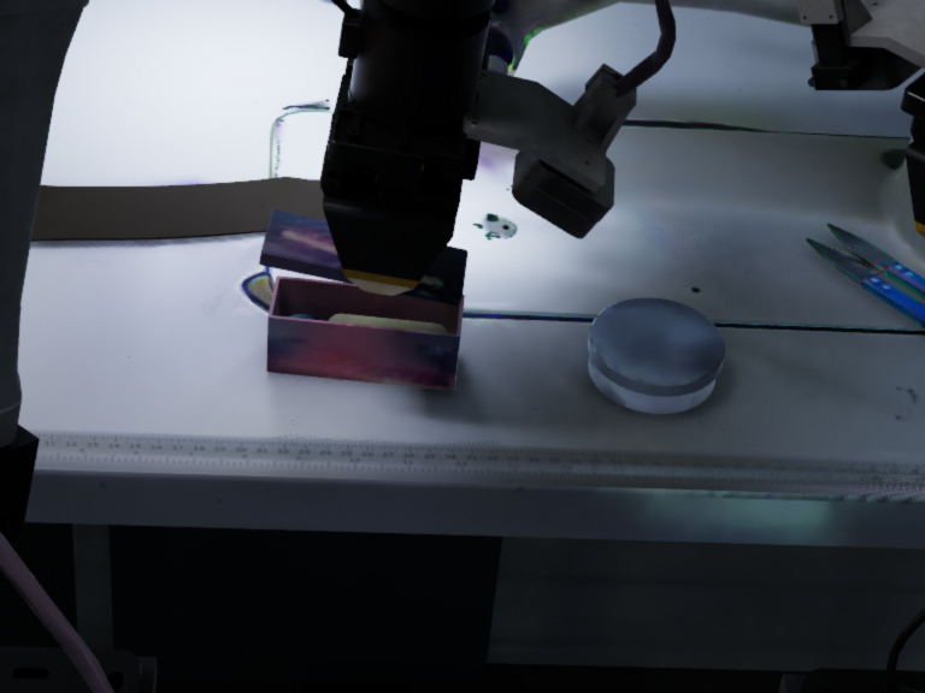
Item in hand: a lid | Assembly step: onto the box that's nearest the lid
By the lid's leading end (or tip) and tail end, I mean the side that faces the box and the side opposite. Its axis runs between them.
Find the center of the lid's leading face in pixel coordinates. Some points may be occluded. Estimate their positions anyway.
[363, 263]
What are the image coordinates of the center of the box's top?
[366, 306]
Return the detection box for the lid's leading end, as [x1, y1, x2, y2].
[258, 221, 465, 306]
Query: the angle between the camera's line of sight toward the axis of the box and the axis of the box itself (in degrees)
51°
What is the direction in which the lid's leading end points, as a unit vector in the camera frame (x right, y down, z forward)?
[-0.20, 0.77, 0.61]
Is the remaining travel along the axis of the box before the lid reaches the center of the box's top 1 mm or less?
No
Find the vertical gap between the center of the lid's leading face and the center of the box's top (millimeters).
27 mm
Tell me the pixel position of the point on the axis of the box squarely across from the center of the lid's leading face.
[369, 263]
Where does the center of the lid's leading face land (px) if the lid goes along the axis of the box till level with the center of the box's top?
[361, 306]
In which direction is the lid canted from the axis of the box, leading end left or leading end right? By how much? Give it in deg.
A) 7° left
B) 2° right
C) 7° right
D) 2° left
A
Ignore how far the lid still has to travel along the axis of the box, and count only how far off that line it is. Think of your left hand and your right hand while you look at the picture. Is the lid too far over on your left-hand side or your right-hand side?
It's too far over on the left-hand side.
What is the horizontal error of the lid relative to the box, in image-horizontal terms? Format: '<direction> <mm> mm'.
left 3 mm
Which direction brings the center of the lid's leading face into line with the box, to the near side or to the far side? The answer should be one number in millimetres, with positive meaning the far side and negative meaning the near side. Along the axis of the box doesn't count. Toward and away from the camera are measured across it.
1
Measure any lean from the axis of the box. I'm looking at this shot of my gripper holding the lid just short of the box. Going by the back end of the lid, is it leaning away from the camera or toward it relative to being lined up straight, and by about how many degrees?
Away from the camera, 2°
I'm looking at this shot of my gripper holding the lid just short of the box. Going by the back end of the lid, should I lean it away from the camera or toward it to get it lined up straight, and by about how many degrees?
Toward the camera, 2°
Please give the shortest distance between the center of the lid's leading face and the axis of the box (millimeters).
3 mm
